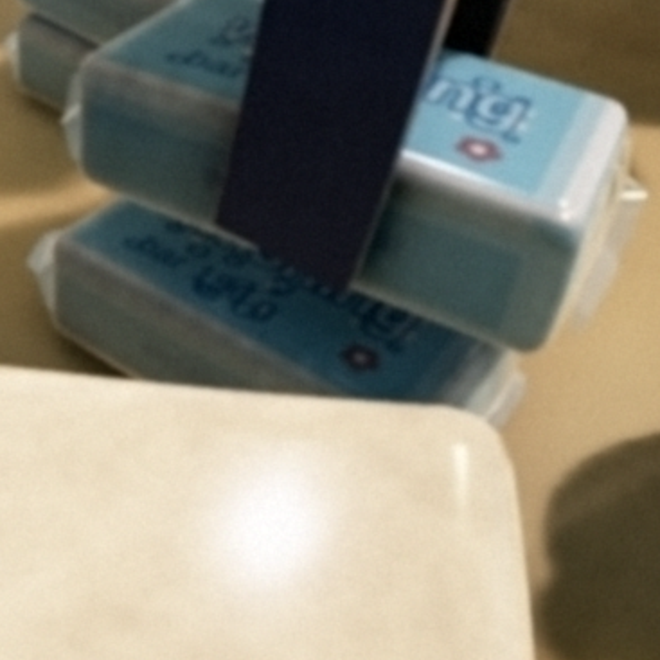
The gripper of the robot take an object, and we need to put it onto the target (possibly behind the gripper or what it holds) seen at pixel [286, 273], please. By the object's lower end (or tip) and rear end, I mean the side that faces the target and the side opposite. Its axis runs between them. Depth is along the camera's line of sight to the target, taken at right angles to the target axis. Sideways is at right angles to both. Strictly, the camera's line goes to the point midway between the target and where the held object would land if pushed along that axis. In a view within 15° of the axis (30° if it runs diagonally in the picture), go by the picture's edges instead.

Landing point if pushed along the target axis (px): x=326, y=299
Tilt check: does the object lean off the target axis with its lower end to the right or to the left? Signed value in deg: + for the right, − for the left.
0
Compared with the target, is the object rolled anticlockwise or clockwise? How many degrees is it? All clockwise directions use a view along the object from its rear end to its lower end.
Anticlockwise, 7°
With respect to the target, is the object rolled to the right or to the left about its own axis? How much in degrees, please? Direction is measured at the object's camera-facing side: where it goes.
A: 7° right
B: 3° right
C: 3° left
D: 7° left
A
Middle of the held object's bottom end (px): x=343, y=207
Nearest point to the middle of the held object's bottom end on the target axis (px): x=300, y=182
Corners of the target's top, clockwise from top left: x=53, y=233, x=185, y=153, x=522, y=310, x=420, y=437
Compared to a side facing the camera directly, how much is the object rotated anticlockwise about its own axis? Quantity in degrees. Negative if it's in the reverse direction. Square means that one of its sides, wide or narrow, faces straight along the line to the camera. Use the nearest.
-19
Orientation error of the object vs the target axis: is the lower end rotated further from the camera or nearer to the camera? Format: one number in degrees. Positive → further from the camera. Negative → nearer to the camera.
0
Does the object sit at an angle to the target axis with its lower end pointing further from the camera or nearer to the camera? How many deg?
0°
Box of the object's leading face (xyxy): [77, 93, 593, 366]
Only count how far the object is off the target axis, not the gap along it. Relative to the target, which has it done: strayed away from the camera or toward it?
toward
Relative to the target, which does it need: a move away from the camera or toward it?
away
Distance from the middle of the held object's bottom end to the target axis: 11.5 mm
